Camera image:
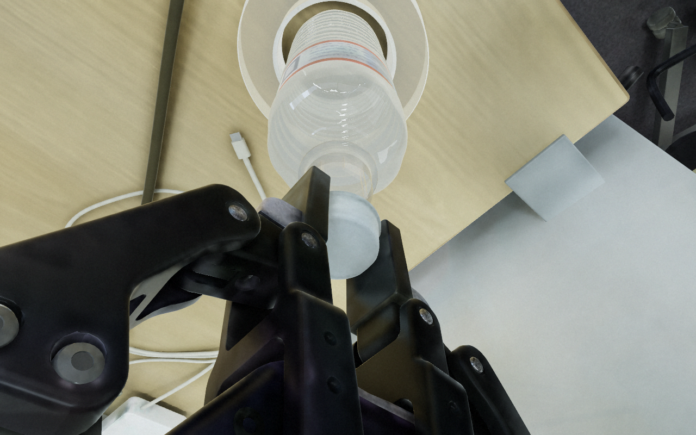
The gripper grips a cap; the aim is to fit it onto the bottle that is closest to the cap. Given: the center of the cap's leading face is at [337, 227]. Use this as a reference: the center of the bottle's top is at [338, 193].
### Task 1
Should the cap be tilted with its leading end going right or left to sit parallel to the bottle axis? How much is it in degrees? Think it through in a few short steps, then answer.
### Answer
Leading end at [337, 227]
10 mm back along its center line: [336, 245]
If it were straight, that would be at [337, 245]
The difference has a component of 1.0 px left
At about 3.18 px/mm, that's 1.0 / 3.18 = 0.3 mm
Its tail end leans asin(0.3 / 10) = 2° that way, so its leading end points right
=> 2 degrees left
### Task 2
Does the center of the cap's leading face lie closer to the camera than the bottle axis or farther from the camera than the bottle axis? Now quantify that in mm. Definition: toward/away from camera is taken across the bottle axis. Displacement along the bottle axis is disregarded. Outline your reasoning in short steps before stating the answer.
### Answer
Leading end at [337, 227], bottle at [338, 193]
Gap along the axis ≈ 16.3 mm
Pushed straight on, it lands at [337, 200]
Its miss has a component of 7.3 px farther from the camera
Scale that way ≈ 2.34 px/mm
Offset = 7.3 / 2.34 = 3.1 mm
=> 3.1 mm farther
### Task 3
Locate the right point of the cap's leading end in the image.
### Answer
[381, 227]
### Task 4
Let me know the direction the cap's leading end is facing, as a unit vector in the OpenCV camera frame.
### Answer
[0.01, -0.58, 0.82]
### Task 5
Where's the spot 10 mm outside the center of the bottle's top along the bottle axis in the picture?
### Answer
[338, 208]
